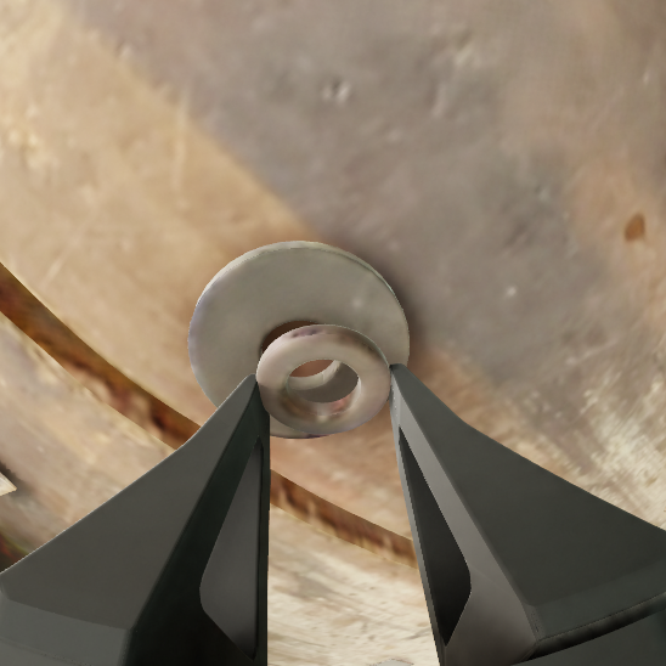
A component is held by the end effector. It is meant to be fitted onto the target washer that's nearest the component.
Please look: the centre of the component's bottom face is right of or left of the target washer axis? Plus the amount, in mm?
Right, 4.6 mm

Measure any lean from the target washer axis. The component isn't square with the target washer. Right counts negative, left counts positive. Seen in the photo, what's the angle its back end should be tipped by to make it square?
-4°

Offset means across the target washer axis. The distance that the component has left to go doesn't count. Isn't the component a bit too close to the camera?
No

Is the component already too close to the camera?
No

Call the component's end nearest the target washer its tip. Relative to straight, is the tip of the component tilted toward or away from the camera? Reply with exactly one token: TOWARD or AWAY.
TOWARD

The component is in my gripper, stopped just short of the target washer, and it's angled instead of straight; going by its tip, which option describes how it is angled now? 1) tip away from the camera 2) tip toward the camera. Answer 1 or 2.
2

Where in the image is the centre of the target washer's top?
(300, 356)

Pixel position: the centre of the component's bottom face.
(323, 376)

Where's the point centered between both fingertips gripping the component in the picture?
(327, 388)

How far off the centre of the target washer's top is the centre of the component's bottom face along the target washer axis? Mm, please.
7.6 mm

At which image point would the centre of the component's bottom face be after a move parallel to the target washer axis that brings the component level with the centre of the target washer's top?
(320, 358)
